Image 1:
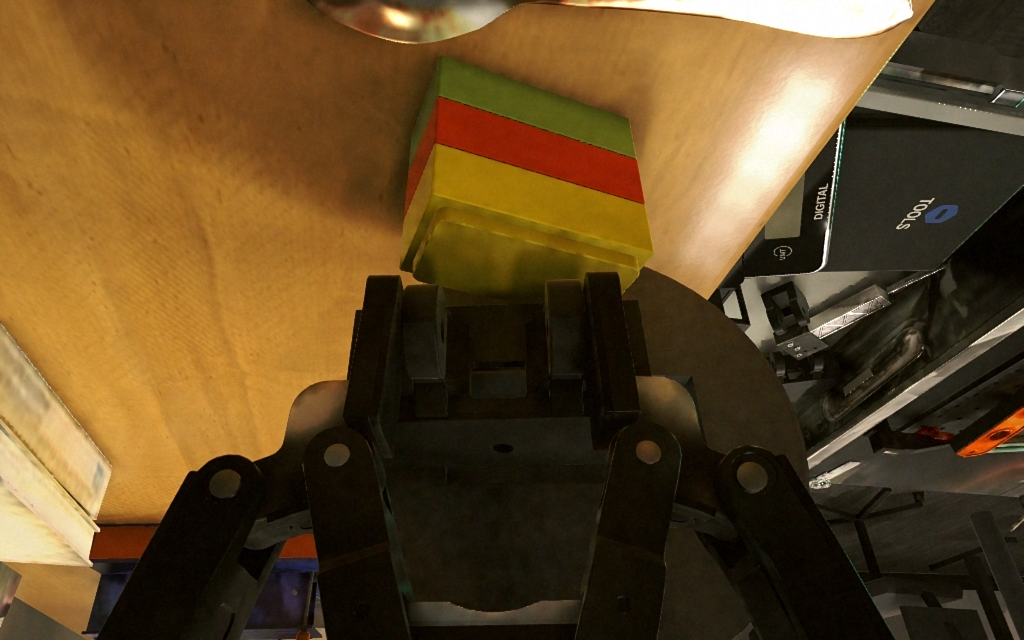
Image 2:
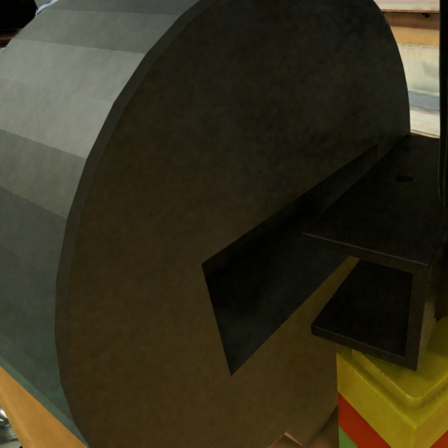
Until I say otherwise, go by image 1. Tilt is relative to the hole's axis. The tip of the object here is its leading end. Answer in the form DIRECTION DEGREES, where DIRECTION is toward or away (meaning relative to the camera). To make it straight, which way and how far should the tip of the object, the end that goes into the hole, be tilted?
toward 2
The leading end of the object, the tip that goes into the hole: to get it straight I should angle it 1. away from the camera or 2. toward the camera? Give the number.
2
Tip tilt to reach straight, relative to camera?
2° toward the camera.
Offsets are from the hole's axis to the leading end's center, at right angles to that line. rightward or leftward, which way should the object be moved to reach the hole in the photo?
rightward
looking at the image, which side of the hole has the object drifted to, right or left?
left
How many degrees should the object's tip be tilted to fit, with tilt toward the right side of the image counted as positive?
-6°
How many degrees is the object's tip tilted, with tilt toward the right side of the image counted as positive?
6°
